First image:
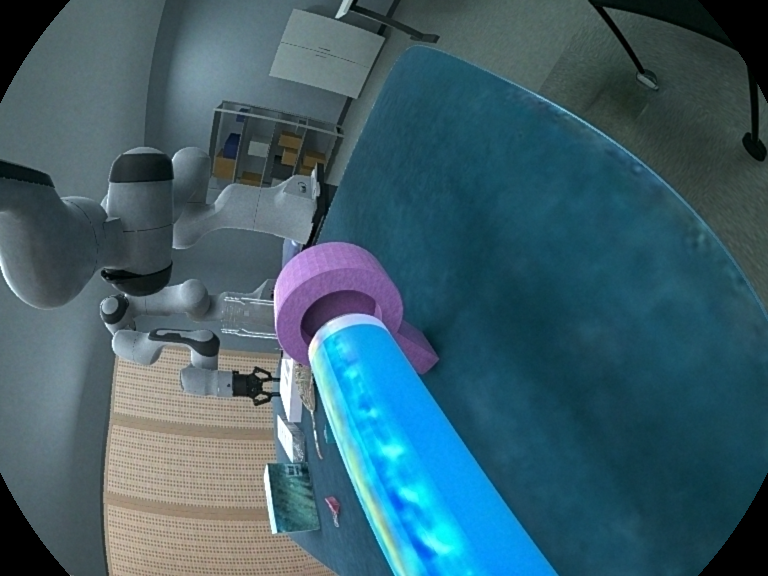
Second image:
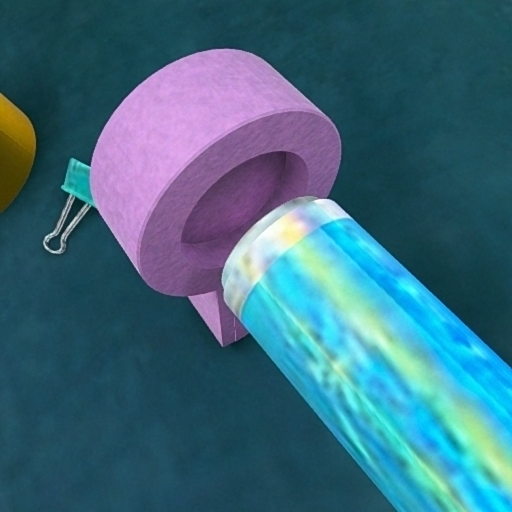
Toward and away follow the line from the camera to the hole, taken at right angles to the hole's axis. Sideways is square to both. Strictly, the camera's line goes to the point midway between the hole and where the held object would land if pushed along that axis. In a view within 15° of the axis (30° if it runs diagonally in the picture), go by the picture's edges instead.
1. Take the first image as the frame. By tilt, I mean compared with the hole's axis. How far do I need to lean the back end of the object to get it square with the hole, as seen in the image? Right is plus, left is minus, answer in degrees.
-4°

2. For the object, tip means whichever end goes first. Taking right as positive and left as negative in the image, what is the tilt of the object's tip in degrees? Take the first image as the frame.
-4°

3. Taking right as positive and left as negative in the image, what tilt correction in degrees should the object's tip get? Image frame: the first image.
4°
